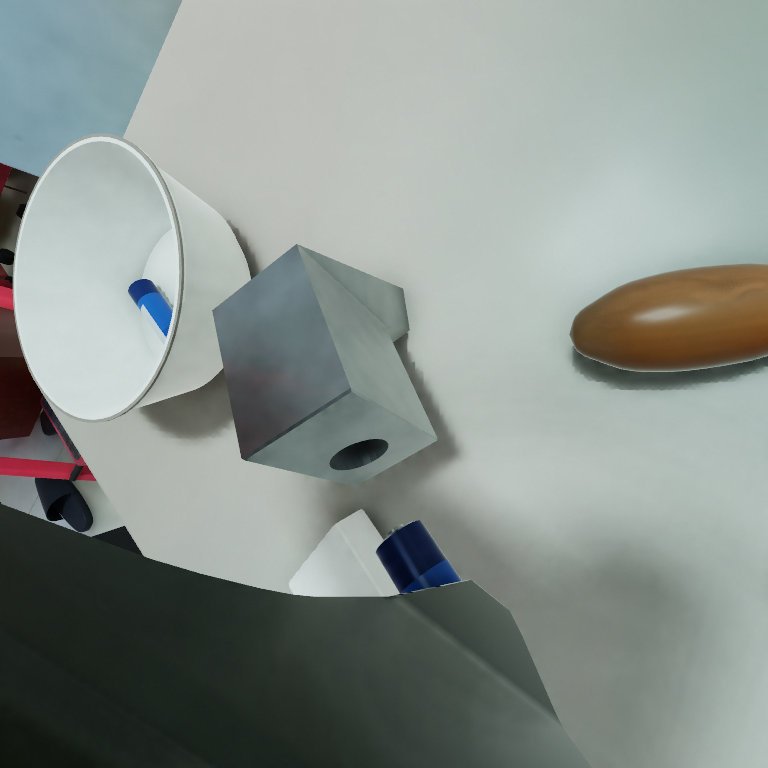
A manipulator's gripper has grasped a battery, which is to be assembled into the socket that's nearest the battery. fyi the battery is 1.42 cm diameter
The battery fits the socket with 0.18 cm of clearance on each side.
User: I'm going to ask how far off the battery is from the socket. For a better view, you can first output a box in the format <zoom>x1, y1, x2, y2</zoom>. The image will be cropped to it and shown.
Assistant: <zoom>220, 390, 450, 620</zoom>
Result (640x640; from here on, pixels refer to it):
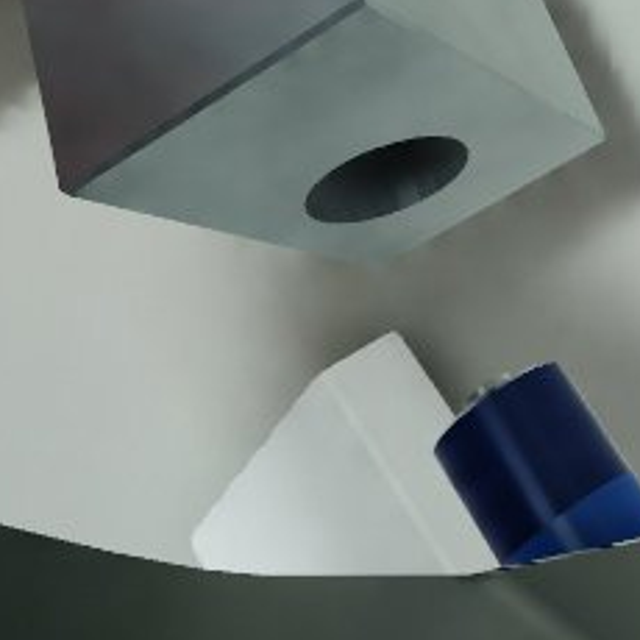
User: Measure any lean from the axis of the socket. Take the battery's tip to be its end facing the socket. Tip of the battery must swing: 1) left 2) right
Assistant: 2
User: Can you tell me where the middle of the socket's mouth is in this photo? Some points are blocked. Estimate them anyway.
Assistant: [388, 181]
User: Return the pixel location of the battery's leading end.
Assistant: [485, 390]
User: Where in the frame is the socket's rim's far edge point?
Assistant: [399, 211]
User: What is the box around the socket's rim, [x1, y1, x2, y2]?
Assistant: [304, 136, 468, 223]
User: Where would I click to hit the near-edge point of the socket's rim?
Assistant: [375, 148]
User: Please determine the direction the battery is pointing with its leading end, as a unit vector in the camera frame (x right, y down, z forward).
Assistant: [-0.54, -0.70, 0.47]
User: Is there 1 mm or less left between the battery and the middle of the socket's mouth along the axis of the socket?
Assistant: No
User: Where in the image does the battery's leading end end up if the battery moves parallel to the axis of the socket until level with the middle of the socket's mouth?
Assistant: [406, 173]
